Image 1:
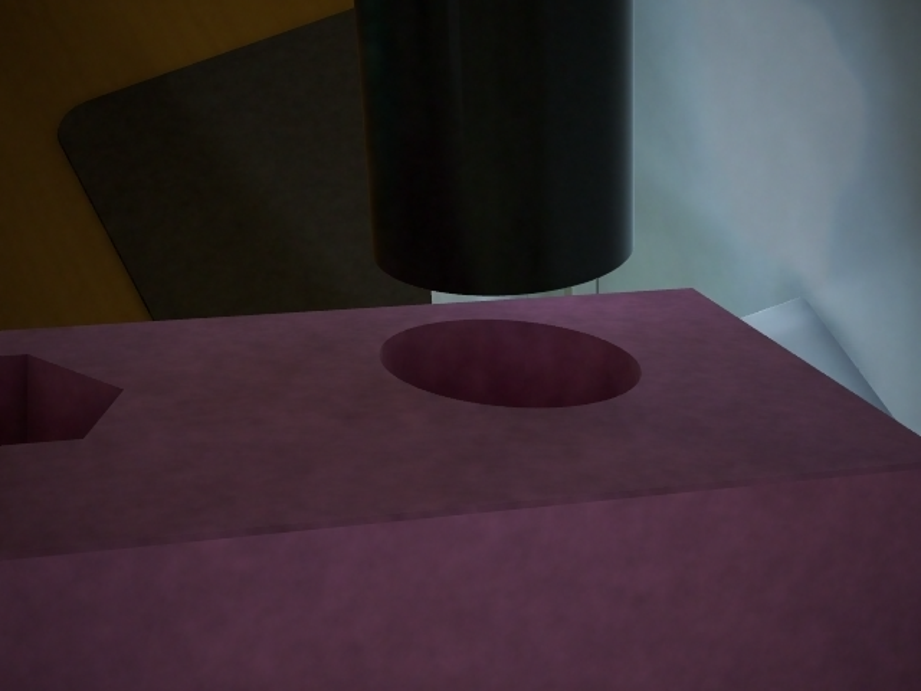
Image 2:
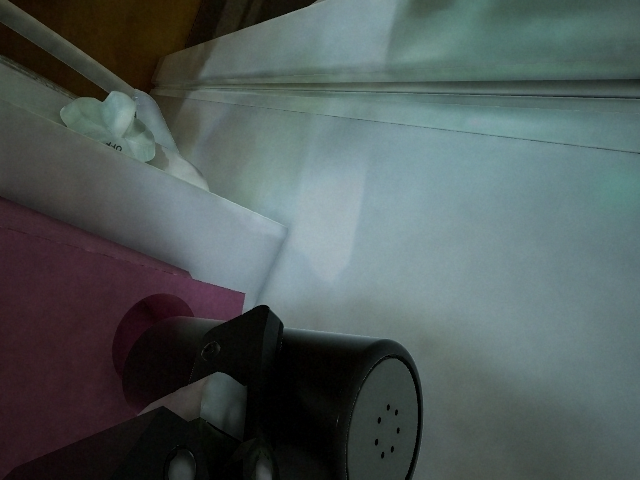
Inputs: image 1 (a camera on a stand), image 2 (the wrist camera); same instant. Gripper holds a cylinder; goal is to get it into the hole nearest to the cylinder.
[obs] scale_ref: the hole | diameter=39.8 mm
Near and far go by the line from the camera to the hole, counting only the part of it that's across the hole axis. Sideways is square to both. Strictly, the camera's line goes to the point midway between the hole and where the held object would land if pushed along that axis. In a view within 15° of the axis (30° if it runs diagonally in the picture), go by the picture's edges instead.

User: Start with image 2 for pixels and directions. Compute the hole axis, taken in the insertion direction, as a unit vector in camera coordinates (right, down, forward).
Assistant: [-0.85, 0.03, 0.53]

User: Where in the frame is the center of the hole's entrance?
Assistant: (159, 341)

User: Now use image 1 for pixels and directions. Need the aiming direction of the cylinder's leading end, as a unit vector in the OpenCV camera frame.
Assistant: [0.04, 0.92, 0.39]

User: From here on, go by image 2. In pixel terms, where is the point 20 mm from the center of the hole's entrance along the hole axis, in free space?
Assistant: (190, 346)

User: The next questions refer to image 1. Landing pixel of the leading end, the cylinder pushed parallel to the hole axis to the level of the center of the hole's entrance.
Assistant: (493, 382)

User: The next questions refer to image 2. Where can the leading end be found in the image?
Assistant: (173, 367)

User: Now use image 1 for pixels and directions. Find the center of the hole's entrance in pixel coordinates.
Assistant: (510, 361)

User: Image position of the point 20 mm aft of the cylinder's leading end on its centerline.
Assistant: (498, 116)

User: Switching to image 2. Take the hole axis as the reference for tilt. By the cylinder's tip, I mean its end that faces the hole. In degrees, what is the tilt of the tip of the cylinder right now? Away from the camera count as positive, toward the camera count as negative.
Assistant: +7.1°

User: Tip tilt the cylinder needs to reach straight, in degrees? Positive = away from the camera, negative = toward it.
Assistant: -7.1°

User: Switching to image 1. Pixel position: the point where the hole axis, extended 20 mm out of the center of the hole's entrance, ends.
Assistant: (520, 234)

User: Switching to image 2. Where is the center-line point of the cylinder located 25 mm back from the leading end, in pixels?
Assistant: (214, 379)

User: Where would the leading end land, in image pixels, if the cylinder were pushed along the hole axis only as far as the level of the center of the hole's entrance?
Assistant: (140, 360)

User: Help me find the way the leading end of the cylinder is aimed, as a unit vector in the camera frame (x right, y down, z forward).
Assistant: [-0.77, 0.05, 0.63]

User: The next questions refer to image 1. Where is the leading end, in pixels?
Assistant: (503, 248)

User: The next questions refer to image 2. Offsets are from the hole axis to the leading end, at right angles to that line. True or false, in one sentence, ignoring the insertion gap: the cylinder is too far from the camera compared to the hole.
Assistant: False, it is not too far from the camera.

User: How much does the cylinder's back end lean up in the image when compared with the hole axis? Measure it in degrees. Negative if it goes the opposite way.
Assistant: -1.8

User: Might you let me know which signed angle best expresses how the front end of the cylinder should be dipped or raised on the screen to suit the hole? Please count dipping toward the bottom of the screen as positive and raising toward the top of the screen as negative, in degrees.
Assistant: +1.8°

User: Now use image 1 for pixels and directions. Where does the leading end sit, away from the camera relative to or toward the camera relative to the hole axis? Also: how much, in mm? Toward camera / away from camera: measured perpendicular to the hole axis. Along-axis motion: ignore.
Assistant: 9.9 mm toward
